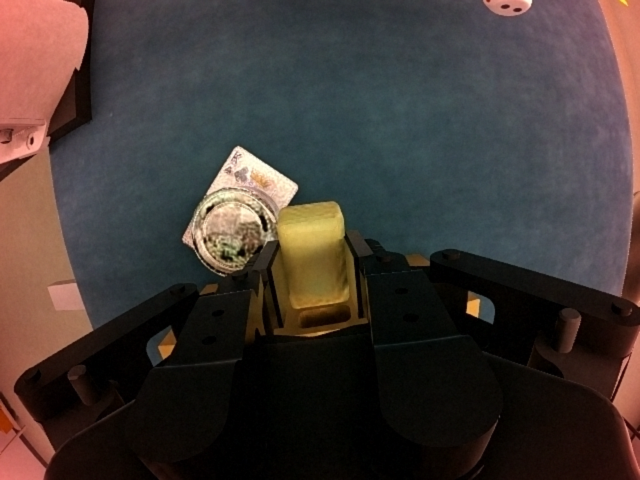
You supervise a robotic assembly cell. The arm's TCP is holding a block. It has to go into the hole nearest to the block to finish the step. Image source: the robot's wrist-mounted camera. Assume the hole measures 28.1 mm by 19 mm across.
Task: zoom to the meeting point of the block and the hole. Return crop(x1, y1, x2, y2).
crop(220, 170, 470, 420)
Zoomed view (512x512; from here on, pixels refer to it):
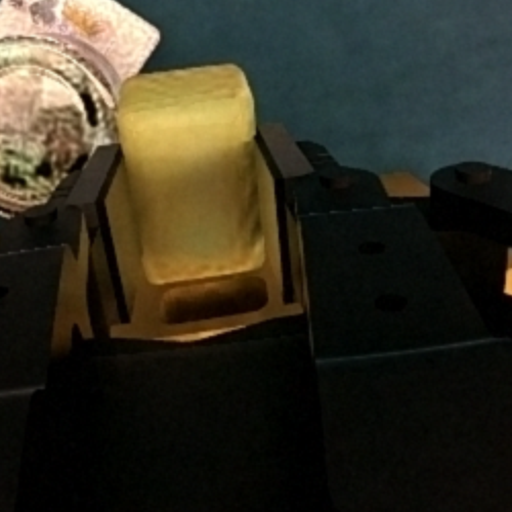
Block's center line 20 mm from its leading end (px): (195, 183)
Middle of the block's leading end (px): (206, 262)
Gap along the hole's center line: 16 mm

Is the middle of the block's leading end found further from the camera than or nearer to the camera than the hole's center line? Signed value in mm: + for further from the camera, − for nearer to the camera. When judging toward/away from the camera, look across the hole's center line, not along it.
-12

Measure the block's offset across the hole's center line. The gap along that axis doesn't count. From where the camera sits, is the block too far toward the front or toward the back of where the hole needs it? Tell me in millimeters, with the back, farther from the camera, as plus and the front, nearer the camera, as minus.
-12 mm
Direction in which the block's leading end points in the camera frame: [0.12, 0.91, 0.39]
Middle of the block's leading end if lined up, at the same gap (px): (205, 242)

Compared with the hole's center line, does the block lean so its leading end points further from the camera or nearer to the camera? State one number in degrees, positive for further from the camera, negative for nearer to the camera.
10

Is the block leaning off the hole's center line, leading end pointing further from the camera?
Yes

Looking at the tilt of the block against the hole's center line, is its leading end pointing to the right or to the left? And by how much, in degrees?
0 degrees
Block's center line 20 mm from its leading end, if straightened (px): (193, 178)
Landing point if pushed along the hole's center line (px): (216, 323)
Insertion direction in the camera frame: [0.14, 0.96, 0.23]
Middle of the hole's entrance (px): (214, 299)
